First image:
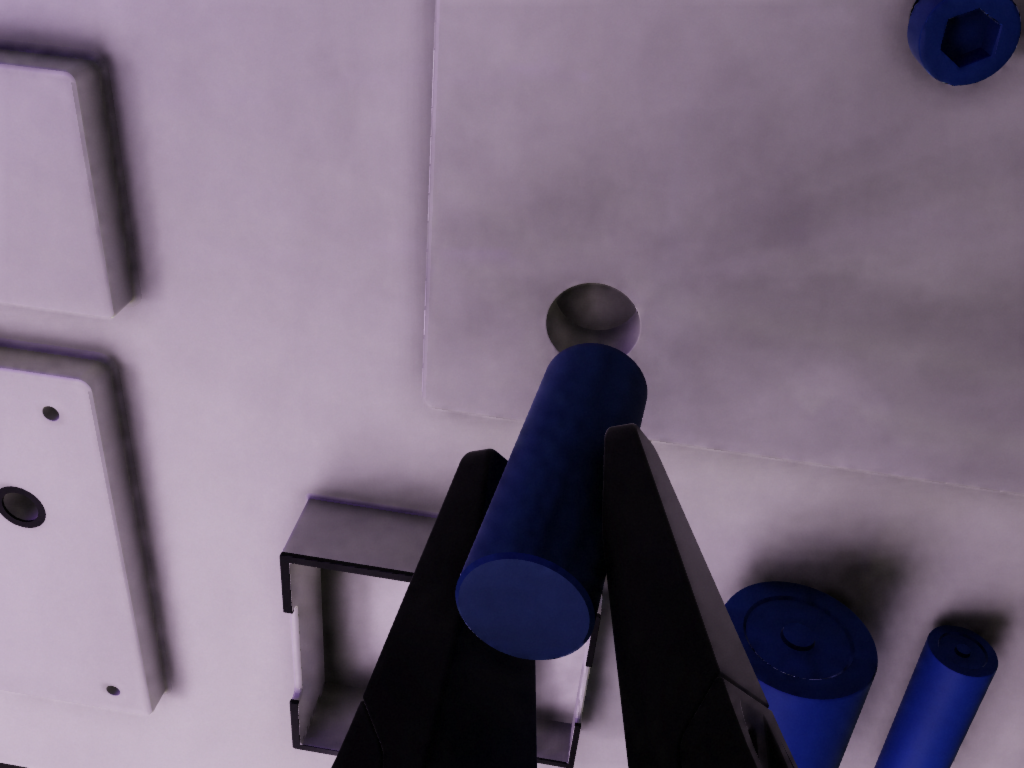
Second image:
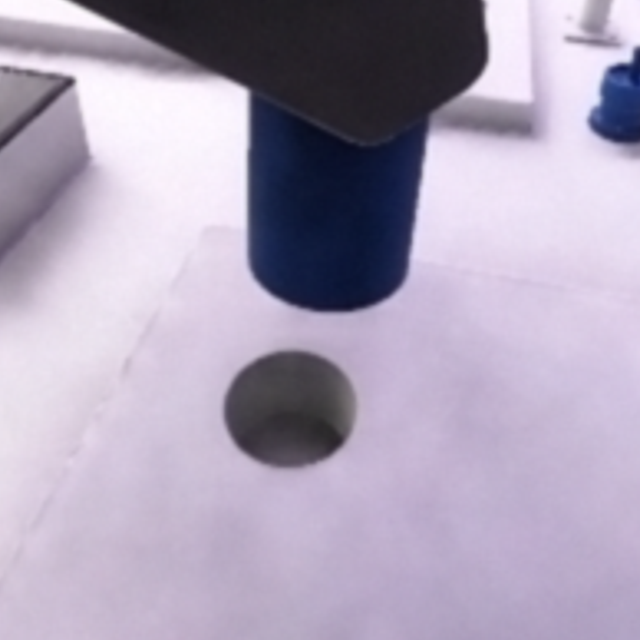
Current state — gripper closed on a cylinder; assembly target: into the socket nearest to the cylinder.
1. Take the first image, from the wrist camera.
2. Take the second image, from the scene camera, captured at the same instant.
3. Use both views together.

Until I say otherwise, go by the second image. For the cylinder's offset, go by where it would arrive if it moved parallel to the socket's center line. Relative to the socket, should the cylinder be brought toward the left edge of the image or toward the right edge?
It should be brought toward the left edge.
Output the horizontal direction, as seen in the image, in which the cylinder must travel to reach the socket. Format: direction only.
left
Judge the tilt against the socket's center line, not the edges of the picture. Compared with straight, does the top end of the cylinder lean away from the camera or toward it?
away
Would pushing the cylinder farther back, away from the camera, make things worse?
No
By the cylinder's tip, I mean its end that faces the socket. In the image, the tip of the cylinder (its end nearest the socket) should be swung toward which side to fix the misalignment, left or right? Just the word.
right
